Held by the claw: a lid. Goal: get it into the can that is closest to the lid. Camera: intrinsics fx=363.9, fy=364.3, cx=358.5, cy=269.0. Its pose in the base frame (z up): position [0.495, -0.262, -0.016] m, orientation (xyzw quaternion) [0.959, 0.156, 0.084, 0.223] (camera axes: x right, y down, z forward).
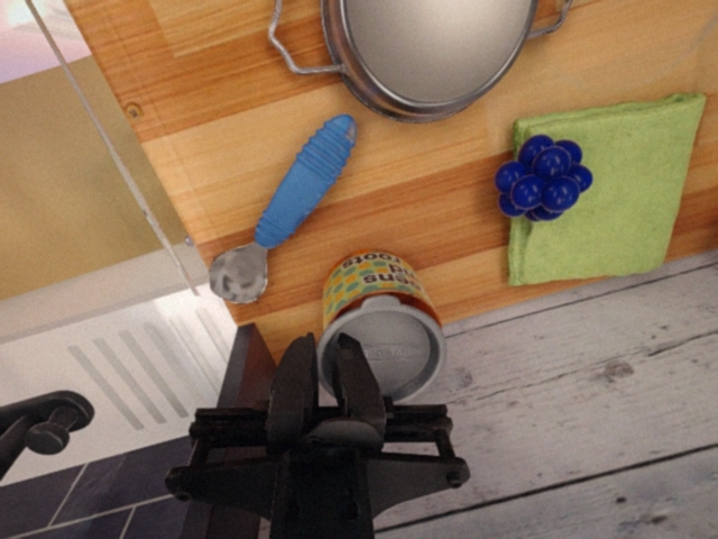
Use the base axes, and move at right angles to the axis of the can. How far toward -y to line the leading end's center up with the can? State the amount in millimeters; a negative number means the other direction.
-0.7
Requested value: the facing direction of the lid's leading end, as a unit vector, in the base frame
[0.01, 0.00, -1.00]
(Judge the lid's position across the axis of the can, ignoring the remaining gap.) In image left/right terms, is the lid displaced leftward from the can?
Yes
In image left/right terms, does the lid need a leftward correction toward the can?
No
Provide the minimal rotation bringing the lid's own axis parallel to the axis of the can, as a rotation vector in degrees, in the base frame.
[0, 1, 0]
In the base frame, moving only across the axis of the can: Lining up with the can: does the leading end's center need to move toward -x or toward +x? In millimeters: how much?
+x, 3.7 mm
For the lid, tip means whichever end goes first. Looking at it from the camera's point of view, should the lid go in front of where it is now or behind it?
behind
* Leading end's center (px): [379, 352]
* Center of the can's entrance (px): [384, 341]
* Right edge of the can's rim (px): [440, 328]
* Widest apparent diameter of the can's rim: 115 px
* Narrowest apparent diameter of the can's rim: 90 px
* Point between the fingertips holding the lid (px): [325, 353]
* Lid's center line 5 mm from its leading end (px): [380, 359]
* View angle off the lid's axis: 40°
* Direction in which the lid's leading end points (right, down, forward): [-0.08, -0.45, 0.89]
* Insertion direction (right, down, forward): [-0.09, -0.45, 0.89]
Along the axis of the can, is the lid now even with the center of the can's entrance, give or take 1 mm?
No
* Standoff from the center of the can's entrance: 9.0 mm
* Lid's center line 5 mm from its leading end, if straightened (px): [381, 359]
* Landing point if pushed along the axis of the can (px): [377, 341]
